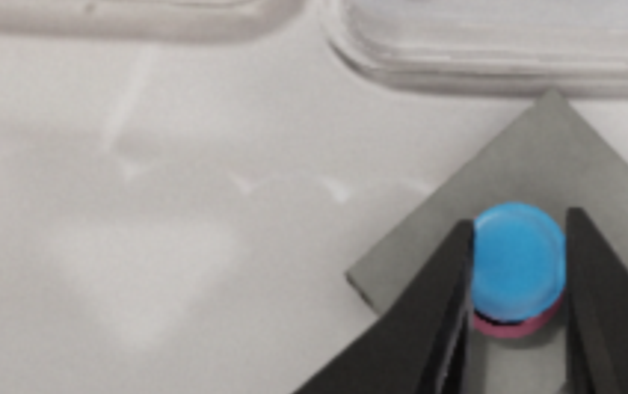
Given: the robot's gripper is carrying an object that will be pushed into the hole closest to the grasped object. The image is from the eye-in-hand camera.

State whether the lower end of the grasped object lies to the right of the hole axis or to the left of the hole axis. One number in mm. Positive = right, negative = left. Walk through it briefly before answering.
Leading end at x=509, y=266, hole at x=509, y=270
Gap along the axis ≈ 2.8 mm
Pushed straight in, it lands at x=506, y=268
Its miss has a component of 2.7 px left
Scale that way ≈ 5.03 px/mm
Offset = 2.7 / 5.03 = 0.5 mm
So: -0.5
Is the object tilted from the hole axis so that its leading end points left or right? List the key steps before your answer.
Leading end at x=509, y=266
10 mm back along its center line: x=514, y=260
If it were straight, that would be at x=520, y=260
The difference has a component of 6.5 px left
At about 5.53 px/mm, that's 6.5 / 5.53 = 1.2 mm
Its back end leans asin(1.2 / 10) = 7° that way, so its leading end points right
So: Right
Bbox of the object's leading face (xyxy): [458, 215, 558, 321]
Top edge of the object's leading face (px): x=510, y=215
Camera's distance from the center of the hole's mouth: 12.9 cm
